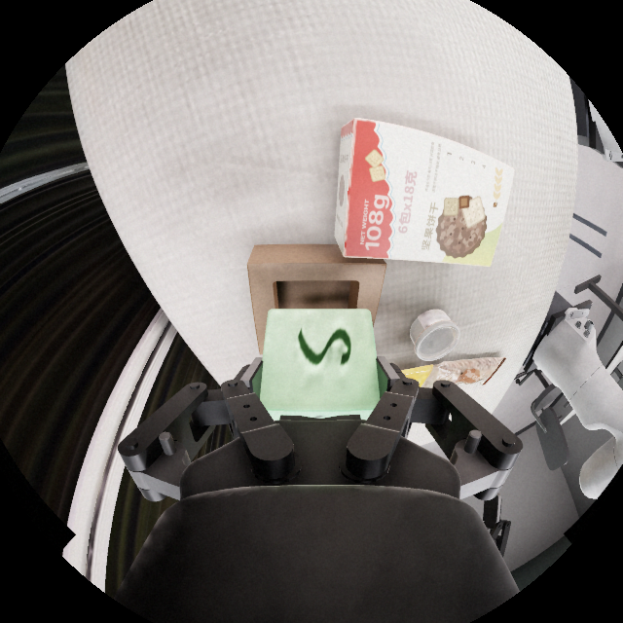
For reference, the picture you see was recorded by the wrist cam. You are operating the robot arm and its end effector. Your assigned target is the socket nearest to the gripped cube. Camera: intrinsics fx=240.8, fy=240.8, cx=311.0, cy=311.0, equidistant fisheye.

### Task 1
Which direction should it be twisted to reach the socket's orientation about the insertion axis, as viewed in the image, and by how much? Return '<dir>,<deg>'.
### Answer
clockwise,2.8
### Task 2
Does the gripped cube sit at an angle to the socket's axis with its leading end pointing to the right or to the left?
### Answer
Right
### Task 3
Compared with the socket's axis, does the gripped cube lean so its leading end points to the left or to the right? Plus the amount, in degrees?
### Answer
6.4 deg right
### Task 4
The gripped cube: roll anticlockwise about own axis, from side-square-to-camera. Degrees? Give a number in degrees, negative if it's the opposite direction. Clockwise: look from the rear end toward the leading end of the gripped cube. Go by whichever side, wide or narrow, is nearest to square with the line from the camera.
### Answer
-1.4
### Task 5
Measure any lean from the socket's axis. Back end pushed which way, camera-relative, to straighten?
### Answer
Toward the camera.
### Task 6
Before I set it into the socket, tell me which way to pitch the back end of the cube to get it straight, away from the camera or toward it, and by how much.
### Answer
Toward the camera by 19.0°
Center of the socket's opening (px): [316, 315]
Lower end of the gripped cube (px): [319, 332]
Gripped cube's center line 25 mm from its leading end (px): [320, 361]
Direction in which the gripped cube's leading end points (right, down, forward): [0.01, -0.83, 0.56]
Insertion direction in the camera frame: [-0.07, -0.59, 0.80]
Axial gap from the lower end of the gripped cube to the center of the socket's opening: 27 mm
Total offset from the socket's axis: 3 mm
